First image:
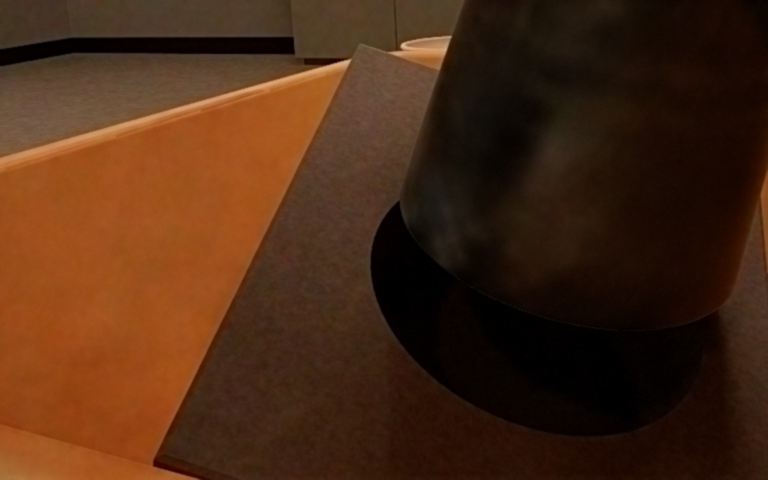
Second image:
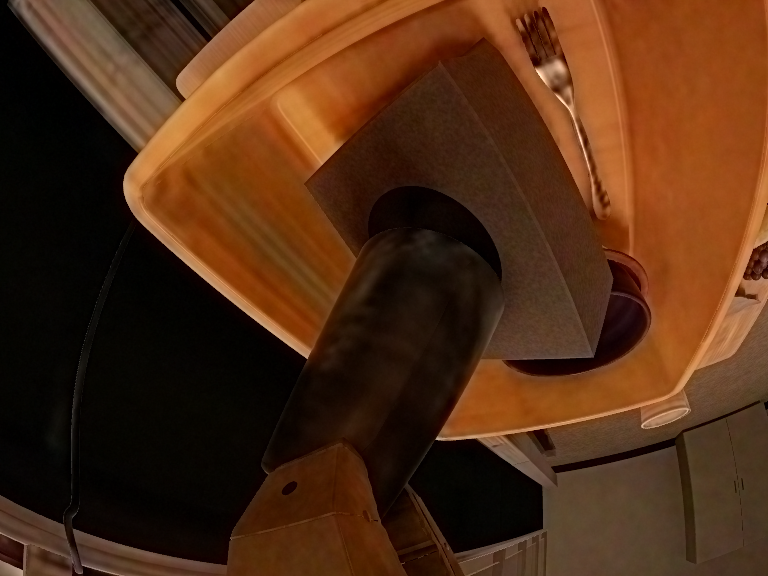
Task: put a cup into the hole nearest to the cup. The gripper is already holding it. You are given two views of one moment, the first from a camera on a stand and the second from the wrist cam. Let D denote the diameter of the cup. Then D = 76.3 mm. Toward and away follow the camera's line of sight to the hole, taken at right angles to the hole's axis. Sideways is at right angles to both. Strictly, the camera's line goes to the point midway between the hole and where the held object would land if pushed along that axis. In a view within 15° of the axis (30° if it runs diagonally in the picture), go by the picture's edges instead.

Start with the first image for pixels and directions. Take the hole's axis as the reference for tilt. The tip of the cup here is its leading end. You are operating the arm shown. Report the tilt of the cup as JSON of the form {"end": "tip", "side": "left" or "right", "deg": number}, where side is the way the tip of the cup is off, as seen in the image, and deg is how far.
{"end": "tip", "side": "right", "deg": 8.5}

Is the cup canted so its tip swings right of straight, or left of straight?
Right
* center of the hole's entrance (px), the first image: [538, 288]
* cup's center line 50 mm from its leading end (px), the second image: [385, 375]
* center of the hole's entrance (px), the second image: [428, 257]
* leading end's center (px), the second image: [428, 288]

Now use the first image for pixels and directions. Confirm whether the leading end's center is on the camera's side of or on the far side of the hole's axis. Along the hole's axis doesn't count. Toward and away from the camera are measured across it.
far side

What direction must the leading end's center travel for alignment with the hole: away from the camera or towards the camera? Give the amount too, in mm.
towards, 12 mm
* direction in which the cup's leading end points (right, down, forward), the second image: [0.42, -0.71, 0.56]
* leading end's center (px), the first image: [565, 225]
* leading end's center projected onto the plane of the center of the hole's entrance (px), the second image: [438, 276]
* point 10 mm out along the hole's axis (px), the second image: [417, 268]
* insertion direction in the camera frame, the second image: [0.60, -0.59, 0.53]
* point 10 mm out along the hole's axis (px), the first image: [553, 258]

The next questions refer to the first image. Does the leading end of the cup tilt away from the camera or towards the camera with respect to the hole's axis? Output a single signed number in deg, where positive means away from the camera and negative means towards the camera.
-9.2

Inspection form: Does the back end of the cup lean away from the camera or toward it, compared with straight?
The back end leans 9.2° away from the camera.
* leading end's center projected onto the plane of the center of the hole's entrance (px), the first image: [550, 255]
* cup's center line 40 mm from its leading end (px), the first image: [615, 60]

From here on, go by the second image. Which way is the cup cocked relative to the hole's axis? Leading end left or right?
left

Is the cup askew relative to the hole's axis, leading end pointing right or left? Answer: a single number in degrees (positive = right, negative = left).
-12.4

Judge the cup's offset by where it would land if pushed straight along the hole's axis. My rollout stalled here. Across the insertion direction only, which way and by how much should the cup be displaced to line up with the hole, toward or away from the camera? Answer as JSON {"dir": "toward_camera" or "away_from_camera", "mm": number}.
{"dir": "toward_camera", "mm": 6}

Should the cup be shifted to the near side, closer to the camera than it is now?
Yes
